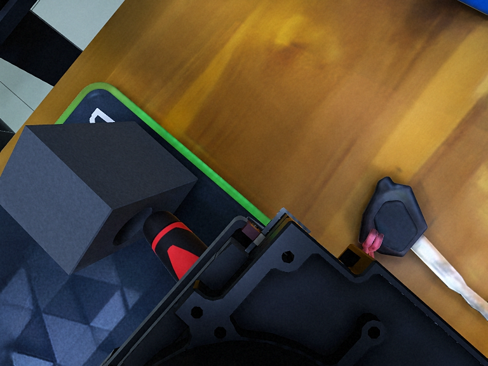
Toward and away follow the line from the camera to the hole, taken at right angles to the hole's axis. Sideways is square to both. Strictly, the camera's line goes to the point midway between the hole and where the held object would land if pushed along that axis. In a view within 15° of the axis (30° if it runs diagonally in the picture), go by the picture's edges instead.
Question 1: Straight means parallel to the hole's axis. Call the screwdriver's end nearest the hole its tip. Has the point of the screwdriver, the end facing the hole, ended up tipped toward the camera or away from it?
Away from it
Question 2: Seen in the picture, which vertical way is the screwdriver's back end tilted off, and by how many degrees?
Down, 5°
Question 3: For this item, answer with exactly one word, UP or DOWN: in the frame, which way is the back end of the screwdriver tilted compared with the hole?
DOWN
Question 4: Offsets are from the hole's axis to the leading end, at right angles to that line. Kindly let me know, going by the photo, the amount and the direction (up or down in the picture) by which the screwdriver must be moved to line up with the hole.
Down, 8.9 mm
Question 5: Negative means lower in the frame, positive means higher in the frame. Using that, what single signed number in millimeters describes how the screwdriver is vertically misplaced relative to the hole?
+8.9 mm
